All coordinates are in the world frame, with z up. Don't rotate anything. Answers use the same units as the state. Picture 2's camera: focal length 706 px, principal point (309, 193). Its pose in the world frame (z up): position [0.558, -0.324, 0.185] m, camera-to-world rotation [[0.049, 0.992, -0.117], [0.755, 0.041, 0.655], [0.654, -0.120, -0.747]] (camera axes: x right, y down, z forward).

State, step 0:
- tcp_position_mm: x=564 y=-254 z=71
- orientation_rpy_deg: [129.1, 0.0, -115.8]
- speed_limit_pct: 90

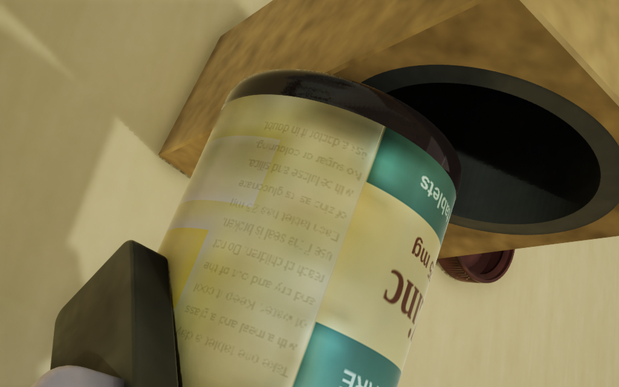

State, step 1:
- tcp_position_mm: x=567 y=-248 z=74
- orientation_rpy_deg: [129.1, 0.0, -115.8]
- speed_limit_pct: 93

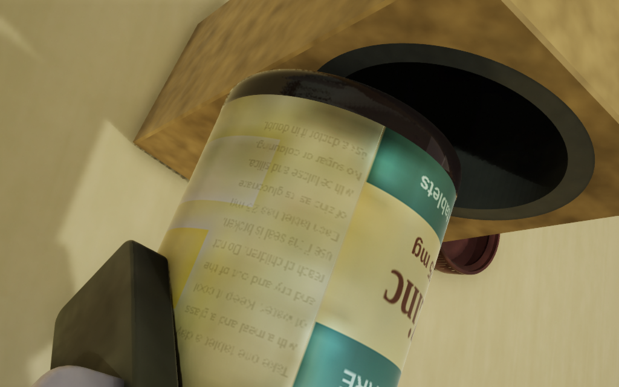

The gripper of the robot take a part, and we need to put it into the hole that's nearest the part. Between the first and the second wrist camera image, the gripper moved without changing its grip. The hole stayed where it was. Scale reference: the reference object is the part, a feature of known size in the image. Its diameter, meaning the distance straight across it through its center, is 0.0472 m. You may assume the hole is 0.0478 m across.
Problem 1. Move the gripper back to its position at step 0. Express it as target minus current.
x=-3 y=-6 z=-3
